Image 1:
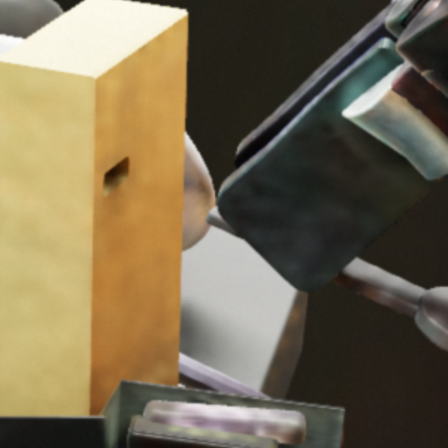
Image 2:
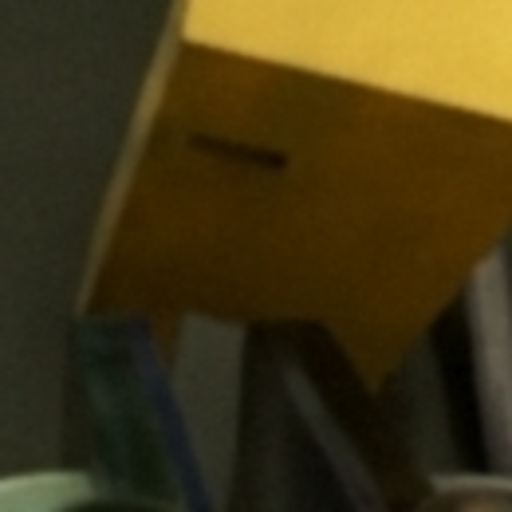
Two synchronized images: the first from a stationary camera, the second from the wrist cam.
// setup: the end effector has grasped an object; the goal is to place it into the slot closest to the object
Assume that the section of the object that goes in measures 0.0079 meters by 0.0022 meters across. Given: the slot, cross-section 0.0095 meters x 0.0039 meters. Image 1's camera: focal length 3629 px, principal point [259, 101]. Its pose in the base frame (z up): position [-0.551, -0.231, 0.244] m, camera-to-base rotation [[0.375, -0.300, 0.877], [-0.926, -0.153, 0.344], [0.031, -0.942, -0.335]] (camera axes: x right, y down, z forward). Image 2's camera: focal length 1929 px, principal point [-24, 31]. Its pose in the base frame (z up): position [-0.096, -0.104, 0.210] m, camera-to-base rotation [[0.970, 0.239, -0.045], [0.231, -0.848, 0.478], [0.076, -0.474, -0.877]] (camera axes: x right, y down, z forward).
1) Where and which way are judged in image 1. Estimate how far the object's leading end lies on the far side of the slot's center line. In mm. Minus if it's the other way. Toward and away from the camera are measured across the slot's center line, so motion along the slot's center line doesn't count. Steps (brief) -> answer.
Image 1: leading end at [214, 209], slot at [116, 176]
Image 2: leading end at [222, 320], slot at [237, 151]
Let g be the gap along the axis, d the offset away from image 1's camera, and s the offset downward in image 1
s ≈ 2.3 mm
In image 1 it looks 15.6 mm out along the axis: 0.93 g + 0.38 d = 15.6
In image 2 it looks 1.6 mm across the axis (right is positive): 0.87 d - 0.49 s = 1.6
Solving: g = 15.5 mm, d = 3.1 mm
Answer: 3.1

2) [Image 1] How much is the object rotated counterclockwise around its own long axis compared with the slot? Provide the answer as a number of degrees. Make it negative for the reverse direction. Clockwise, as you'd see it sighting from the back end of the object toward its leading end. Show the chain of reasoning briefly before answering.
Across its leading end, its midline runs from [212, 215] to [217, 202]
Matched to the slot, that would run from [212, 215] to [216, 202]
So it's rolled about 2° clockwise
Answer: -2

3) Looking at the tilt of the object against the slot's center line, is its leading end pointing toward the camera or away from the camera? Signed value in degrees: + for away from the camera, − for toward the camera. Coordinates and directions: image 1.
-8
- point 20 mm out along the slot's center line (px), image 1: [237, 197]
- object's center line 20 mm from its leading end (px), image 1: [332, 263]
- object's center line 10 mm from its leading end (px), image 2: [201, 429]
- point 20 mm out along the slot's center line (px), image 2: [200, 348]
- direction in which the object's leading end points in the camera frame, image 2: [0.22, -0.95, 0.21]
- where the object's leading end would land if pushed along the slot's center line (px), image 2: [250, 171]
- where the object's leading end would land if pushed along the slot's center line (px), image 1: [121, 192]

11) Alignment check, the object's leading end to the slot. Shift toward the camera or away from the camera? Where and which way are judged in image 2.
toward

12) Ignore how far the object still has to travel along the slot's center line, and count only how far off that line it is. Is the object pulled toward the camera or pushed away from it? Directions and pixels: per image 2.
pushed
